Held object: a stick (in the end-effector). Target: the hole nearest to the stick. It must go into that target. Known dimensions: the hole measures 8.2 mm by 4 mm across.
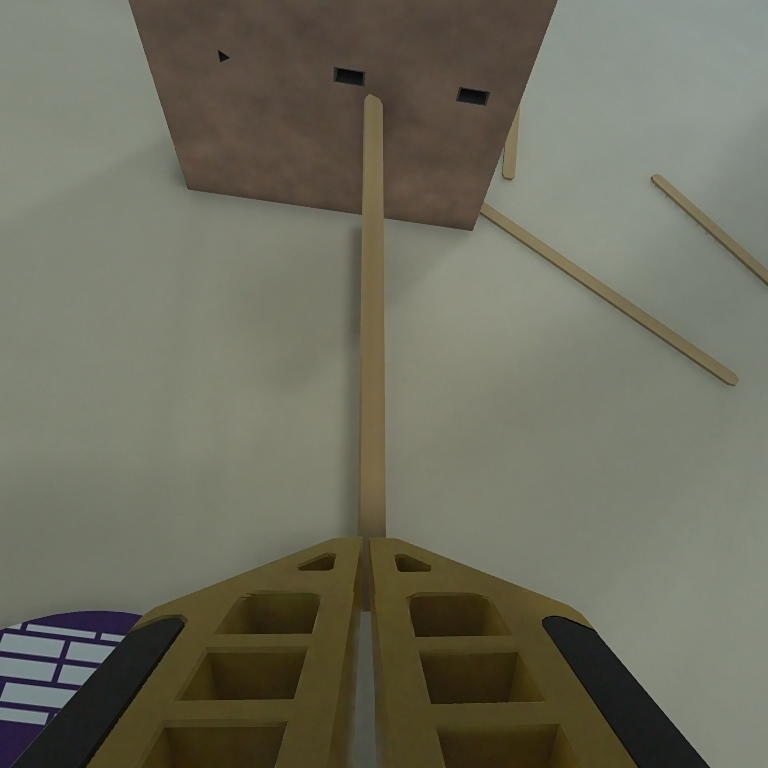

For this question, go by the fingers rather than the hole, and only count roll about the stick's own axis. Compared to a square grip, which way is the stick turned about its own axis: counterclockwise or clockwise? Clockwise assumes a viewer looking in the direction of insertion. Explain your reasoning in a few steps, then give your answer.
Across its leading end, its midline runs from x=366, y=94 to x=380, y=101
Square in the fingers, that would run from x=365, y=97 to x=381, y=98
So it's rolled about 26° clockwise
Answer: clockwise
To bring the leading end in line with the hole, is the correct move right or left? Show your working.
Leading end at x=373, y=97, hole at x=349, y=76
Gap along the axis ≈ 8.5 mm
Pushed straight in, it lands at x=376, y=79
Its miss has a component of 27.1 px right
Scale that way ≈ 3.35 px/mm
Offset = 27.1 / 3.35 = 8.1 mm
Answer: left
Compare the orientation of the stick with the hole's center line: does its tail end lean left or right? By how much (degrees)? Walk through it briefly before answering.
Leading end at x=373, y=97
50 mm back along its center line: x=372, y=230
If it were straight, that would be at x=353, y=227
The difference has a component of 20.1 px right
At about 3.95 px/mm, that's 20.1 / 3.95 = 5.1 mm
Its tail end leans asin(5.1 / 50) = 6° that way, so its leading end points left
Answer: right, 6 degrees
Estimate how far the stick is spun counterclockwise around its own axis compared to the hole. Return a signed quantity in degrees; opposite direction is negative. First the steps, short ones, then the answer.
Across its leading end, its midline runs from x=366, y=94 to x=380, y=101
Matched to the hole, that would run from x=365, y=97 to x=381, y=98
So it's rolled about 21° clockwise
Answer: -21
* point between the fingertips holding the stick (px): x=363, y=559
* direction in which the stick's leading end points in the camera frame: [-0.01, -0.91, 0.42]
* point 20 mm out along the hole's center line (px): x=340, y=121
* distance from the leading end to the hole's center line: 8.2 mm
